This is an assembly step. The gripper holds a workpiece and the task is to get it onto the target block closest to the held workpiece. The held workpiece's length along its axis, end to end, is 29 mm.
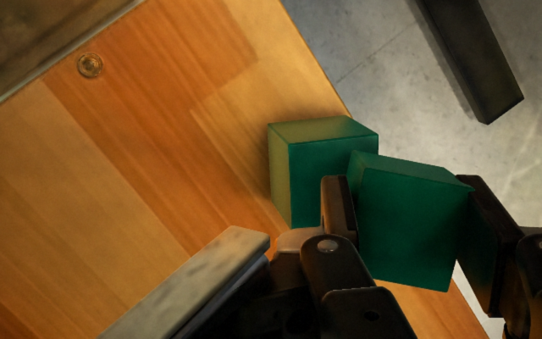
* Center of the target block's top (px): (335, 184)
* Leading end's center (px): (387, 203)
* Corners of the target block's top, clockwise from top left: (288, 143), (379, 133), (379, 221), (292, 235)
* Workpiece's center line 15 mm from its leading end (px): (396, 217)
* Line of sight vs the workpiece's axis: 18°
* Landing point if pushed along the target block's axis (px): (377, 195)

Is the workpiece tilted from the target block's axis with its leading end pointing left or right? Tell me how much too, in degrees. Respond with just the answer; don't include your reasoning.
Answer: 14° right

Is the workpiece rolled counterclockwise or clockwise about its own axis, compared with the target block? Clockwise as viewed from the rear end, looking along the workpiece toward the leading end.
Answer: Clockwise

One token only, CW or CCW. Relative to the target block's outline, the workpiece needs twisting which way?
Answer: CCW

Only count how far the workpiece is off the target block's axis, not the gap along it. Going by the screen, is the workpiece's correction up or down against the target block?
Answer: The correction is up on the screen.

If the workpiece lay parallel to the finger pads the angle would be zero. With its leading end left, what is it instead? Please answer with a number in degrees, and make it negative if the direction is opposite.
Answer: 1

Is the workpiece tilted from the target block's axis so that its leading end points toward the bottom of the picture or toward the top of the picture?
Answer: Down
